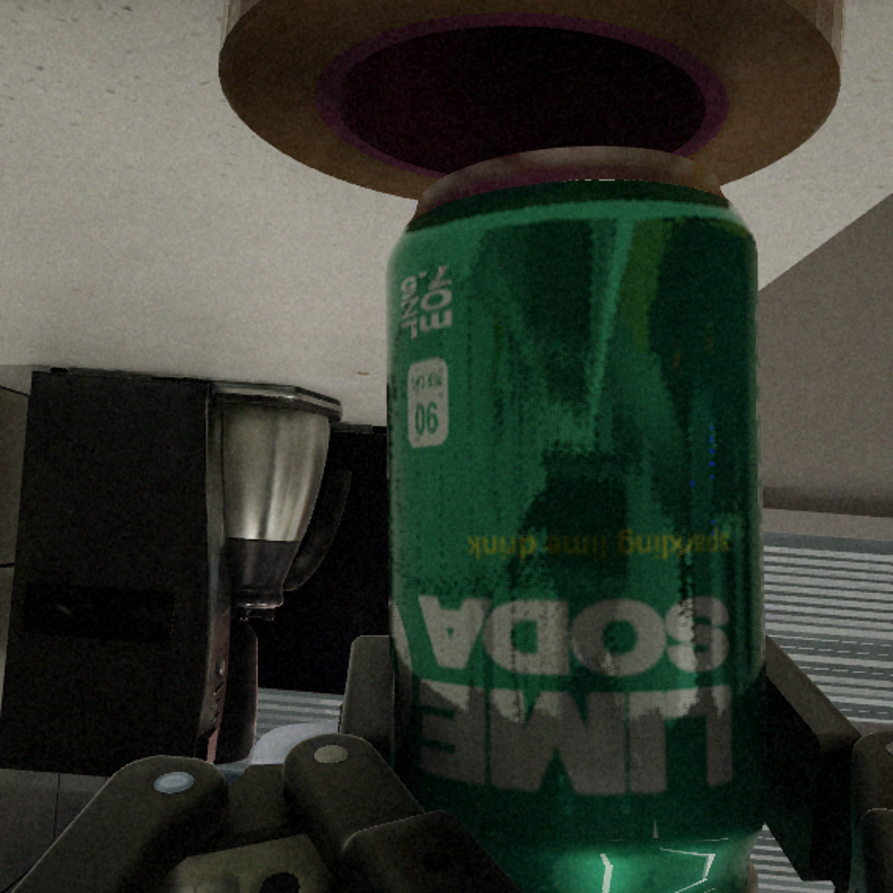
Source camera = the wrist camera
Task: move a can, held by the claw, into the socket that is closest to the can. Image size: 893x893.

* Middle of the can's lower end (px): (564, 201)
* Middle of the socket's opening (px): (516, 118)
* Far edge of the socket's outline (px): (515, 181)
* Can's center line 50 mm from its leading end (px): (569, 515)
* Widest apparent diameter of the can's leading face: 305 px
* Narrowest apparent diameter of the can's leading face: 98 px
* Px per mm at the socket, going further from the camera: 2.6
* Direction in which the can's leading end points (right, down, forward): [-0.01, -1.00, 0.02]
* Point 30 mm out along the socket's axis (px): (502, 302)
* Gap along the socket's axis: 1.35 cm
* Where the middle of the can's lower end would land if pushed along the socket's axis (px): (570, 117)
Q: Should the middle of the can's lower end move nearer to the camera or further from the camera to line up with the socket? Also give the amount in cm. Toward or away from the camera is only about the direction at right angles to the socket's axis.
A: Further, 0.08 cm
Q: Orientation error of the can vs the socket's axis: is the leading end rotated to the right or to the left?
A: Left
